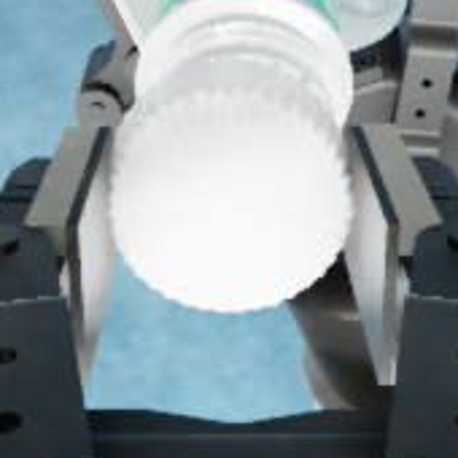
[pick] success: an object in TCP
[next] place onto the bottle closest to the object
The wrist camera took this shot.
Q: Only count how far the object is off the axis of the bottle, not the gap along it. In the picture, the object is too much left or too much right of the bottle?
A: Too much left

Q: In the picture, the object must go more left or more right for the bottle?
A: More right

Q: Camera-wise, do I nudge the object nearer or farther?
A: nearer

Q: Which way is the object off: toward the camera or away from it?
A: Away from the camera, 1.6 mm.

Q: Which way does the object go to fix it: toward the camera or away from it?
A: Toward the camera, 1.6 mm.

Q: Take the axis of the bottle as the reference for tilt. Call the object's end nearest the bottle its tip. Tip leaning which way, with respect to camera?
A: Away from the camera.

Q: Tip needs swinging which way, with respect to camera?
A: Toward the camera.

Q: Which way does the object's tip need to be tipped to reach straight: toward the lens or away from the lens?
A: Toward the lens, by 13°.
